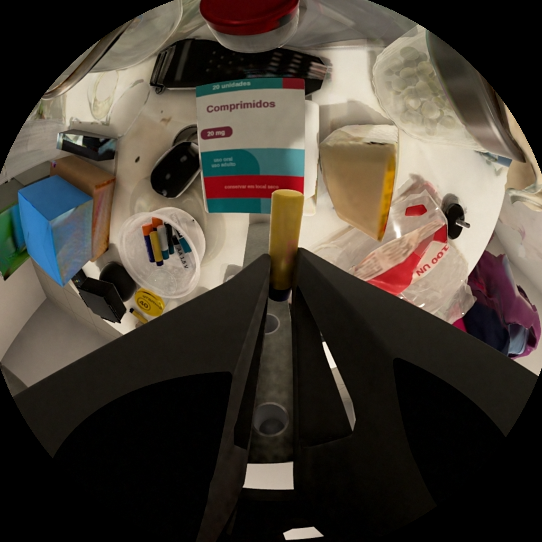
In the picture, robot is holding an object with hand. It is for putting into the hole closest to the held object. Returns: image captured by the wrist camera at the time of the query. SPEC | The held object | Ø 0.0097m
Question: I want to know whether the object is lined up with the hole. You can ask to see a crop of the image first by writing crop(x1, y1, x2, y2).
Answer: crop(210, 210, 350, 350)
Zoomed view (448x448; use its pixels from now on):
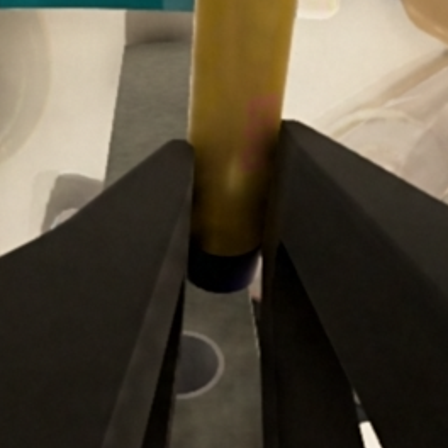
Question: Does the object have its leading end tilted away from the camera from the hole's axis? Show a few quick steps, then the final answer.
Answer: Leading end at (218, 276)
30 mm back along its center line: (240, 59)
If it were straight, that would be at (212, 54)
The difference has a component of 4.9 px toward the camera
At about 3.76 px/mm, that's 4.9 / 3.76 = 1.3 mm
Its rear end leans asin(1.3 / 30) = 2° that way, so its leading end points away from the camera
Final answer: yes
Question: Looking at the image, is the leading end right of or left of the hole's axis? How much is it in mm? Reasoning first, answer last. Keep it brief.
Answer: Leading end at (218, 276), hole at (178, 363)
Gap along the axis ≈ 18.2 mm
Pushed straight in, it lands at (220, 368)
Its miss has a component of 41.3 px right
Scale that way ≈ 6.78 px/mm
Offset = 41.3 / 6.78 = 6.1 mm
Final answer: right, 6.1 mm
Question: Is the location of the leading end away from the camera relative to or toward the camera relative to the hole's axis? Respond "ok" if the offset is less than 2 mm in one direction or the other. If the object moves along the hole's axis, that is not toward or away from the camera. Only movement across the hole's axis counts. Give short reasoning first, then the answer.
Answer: Leading end at (218, 276), hole at (178, 363)
Gap along the axis ≈ 18.2 mm
Pushed straight in, it lands at (220, 368)
Its miss has a component of 7.4 px toward the camera
Scale that way ≈ 5.12 px/mm
Offset = 7.4 / 5.12 = 1.4 mm
Final answer: ok
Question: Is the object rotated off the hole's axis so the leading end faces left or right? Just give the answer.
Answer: left
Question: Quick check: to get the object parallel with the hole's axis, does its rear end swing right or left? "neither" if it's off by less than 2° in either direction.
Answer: left
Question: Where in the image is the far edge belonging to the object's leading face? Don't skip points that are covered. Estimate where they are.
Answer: (216, 253)
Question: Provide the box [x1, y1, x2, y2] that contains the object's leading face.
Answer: [183, 253, 253, 301]
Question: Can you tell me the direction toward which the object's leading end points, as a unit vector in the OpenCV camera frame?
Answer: [-0.05, 0.80, 0.60]
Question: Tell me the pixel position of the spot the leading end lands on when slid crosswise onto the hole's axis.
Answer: (170, 271)
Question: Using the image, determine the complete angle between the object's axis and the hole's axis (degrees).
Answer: 6°
